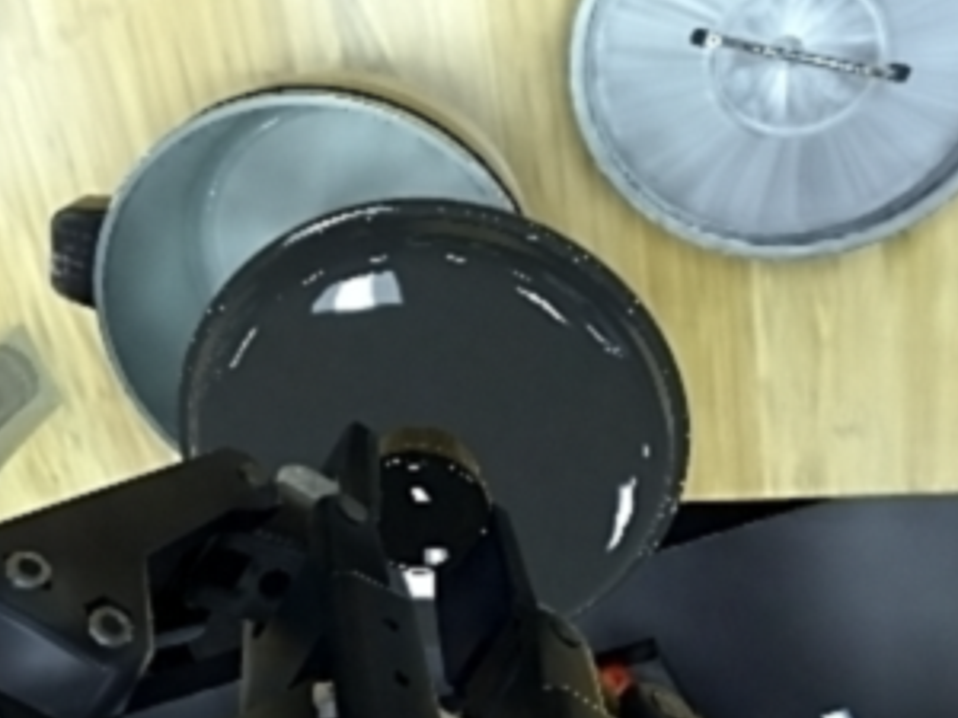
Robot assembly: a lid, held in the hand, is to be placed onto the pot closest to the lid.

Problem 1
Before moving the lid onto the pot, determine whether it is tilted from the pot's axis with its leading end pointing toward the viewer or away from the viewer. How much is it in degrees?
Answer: 2.8° away
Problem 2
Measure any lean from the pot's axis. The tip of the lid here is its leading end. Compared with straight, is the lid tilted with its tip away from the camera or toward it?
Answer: It's tilted with its tip away from the camera.
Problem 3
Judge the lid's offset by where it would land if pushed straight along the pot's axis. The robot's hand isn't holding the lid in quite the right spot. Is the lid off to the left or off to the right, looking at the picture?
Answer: It's off to the right.
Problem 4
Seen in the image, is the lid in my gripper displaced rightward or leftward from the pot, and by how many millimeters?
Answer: Rightward, 36 mm
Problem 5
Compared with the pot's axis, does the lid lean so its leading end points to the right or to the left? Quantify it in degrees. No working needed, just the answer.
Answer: 2.7° left
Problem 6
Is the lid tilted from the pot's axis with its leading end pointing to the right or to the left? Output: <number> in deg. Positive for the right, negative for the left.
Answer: -2.7
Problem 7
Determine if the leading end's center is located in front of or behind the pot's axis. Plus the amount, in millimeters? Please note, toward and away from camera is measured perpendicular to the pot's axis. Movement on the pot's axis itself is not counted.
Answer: 8 mm behind
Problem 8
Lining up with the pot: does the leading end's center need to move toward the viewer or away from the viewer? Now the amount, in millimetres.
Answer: 8 mm toward
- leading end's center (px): (423, 439)
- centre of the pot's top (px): (310, 322)
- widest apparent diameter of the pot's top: 468 px
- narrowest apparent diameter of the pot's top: 410 px
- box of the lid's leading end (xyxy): [179, 197, 688, 645]
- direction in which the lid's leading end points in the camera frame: [0.13, -0.27, 0.95]
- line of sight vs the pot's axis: 29.8°
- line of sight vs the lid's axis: 32.5°
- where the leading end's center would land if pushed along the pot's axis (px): (431, 391)
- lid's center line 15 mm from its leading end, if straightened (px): (417, 478)
